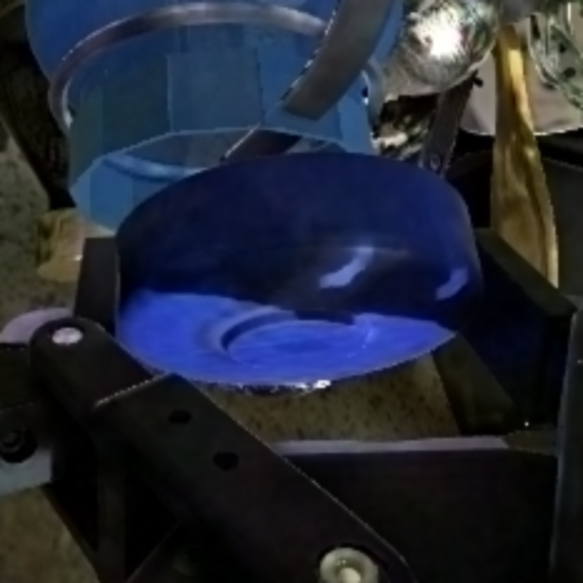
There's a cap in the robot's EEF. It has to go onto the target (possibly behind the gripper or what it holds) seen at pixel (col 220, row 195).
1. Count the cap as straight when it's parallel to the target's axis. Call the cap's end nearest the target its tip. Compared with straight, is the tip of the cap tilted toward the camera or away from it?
The tip is tilted 8.5° away from the camera.
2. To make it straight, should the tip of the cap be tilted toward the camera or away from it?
The tip should be tilted 8.5° toward the camera.
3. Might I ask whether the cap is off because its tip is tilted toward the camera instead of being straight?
No
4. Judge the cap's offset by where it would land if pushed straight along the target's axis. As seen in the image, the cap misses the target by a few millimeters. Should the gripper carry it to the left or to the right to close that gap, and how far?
To the left, 13.4 mm
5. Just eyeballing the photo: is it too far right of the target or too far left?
It's too far right.
